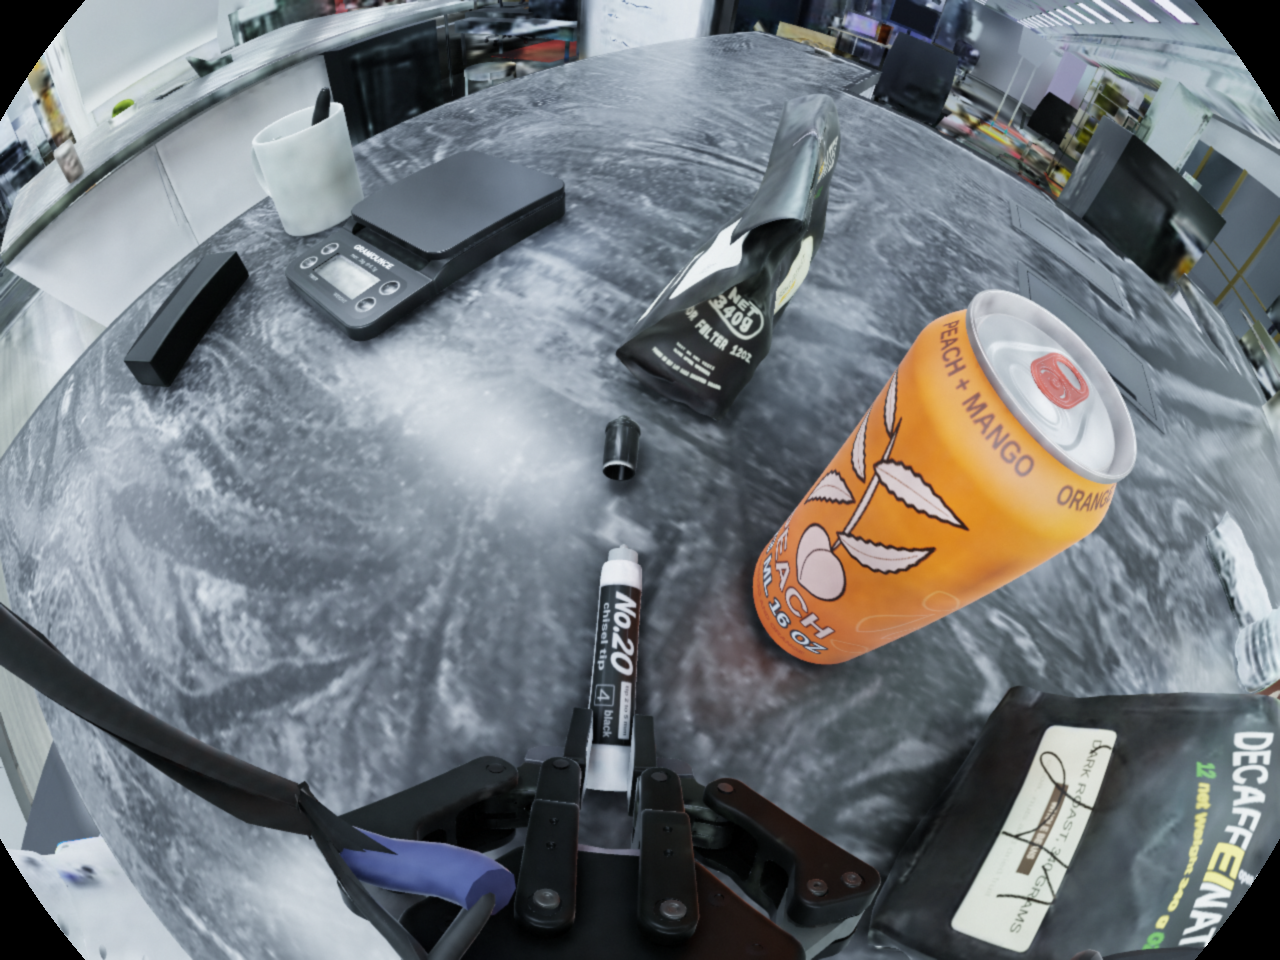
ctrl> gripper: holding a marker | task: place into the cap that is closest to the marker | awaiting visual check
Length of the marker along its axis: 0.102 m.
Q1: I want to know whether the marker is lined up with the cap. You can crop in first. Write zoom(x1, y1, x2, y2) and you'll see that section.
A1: zoom(520, 410, 740, 630)
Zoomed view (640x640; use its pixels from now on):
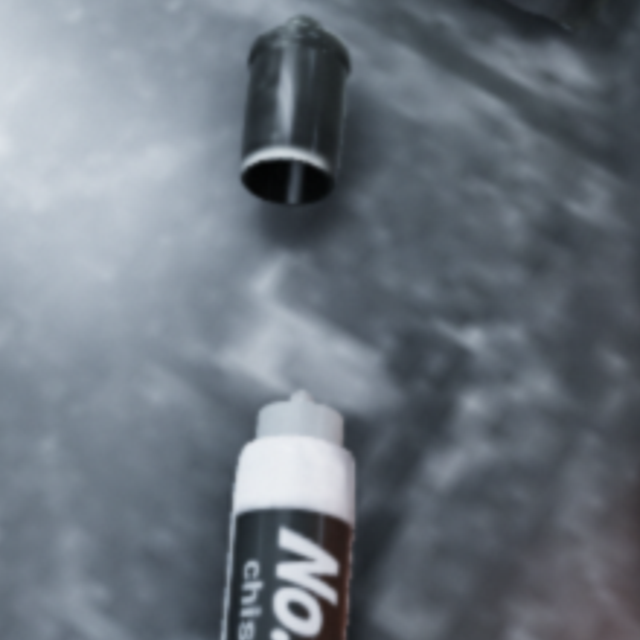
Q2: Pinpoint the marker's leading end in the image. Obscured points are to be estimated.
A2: [302, 391]
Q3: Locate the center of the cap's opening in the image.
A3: [287, 182]
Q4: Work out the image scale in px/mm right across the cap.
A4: 6.3
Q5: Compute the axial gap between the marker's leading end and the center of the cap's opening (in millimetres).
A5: 34.6 mm
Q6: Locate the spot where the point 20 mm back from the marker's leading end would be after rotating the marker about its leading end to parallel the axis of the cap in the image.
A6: [291, 519]
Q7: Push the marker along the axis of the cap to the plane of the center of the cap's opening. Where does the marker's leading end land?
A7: [319, 192]
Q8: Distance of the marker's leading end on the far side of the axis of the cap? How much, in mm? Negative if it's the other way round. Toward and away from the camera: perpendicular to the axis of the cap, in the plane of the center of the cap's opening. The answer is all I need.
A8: 2.1
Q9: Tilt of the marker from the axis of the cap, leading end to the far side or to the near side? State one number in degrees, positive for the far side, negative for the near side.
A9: 1
